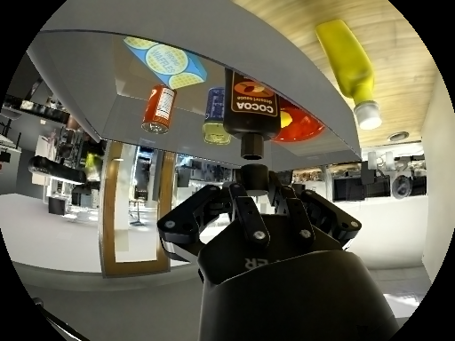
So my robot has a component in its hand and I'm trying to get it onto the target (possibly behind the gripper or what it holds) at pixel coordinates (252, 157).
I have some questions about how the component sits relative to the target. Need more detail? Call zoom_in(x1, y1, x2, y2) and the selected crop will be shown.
zoom_in(210, 130, 310, 230)
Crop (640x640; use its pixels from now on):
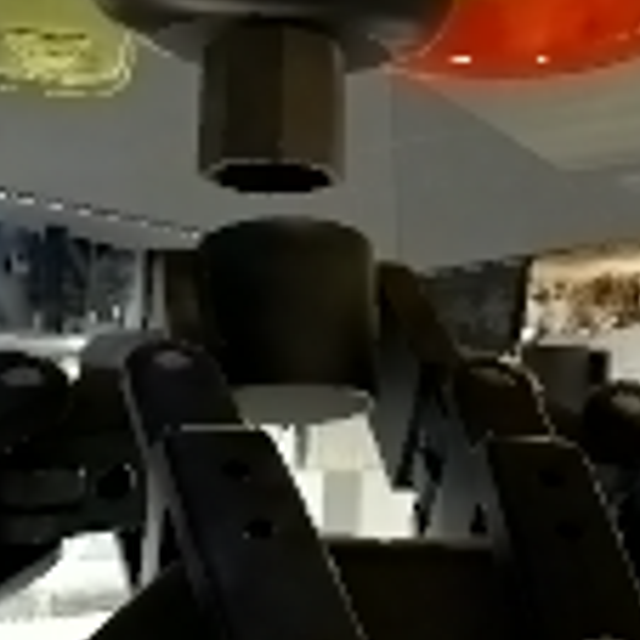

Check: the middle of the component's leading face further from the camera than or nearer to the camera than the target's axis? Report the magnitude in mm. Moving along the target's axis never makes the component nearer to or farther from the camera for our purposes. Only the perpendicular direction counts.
Unclear from this view: probably between 11.0 mm nearer and 5.0 mm further. A closer look or another angle would help.

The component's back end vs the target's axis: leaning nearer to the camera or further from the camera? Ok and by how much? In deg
11 degrees nearer

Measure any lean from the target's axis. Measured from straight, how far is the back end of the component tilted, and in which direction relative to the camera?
11°, toward the camera

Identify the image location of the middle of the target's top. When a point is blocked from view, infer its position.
(270, 179)

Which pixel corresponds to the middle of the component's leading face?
(283, 252)

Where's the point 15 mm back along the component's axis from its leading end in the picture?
(283, 339)

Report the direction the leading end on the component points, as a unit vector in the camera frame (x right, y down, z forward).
[0.06, -0.93, 0.36]

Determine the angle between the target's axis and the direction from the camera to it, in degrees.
75

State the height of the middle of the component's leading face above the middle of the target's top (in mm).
13.1

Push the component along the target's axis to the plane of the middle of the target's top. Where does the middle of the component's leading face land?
(286, 176)

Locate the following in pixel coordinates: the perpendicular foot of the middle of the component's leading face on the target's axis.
(268, 254)
